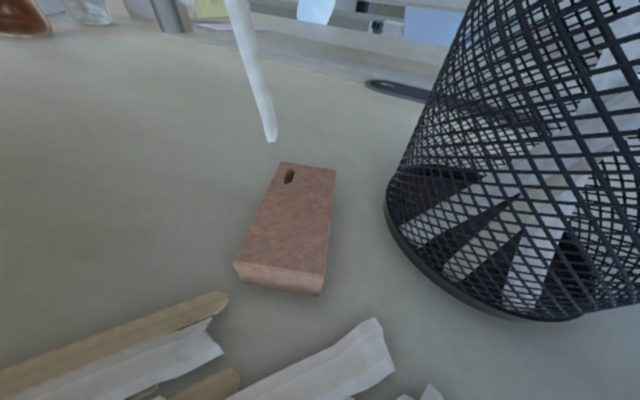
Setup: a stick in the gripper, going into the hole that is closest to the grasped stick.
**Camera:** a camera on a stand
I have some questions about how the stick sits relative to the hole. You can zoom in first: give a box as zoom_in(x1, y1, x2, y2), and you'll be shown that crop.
zoom_in(150, 0, 410, 260)
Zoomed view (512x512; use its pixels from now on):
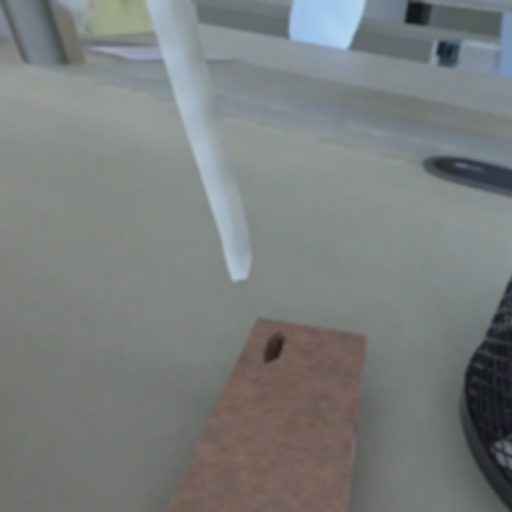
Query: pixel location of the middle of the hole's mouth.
(274, 346)
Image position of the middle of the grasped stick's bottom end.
(245, 269)
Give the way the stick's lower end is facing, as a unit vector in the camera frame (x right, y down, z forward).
[0.08, 0.66, 0.75]
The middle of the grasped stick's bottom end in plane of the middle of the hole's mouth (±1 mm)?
no
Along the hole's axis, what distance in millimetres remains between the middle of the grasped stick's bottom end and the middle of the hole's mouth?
18.2 mm
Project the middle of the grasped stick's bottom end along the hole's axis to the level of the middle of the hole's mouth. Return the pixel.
(252, 347)
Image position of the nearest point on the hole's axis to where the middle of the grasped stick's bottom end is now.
(272, 269)
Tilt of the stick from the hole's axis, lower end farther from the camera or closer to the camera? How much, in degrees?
farther, 0.2 degrees
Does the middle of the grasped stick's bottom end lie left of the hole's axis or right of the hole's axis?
left
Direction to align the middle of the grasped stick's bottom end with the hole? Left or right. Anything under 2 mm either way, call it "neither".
right
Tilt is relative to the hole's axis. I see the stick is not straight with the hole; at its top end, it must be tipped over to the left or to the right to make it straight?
It must be tipped to the right.
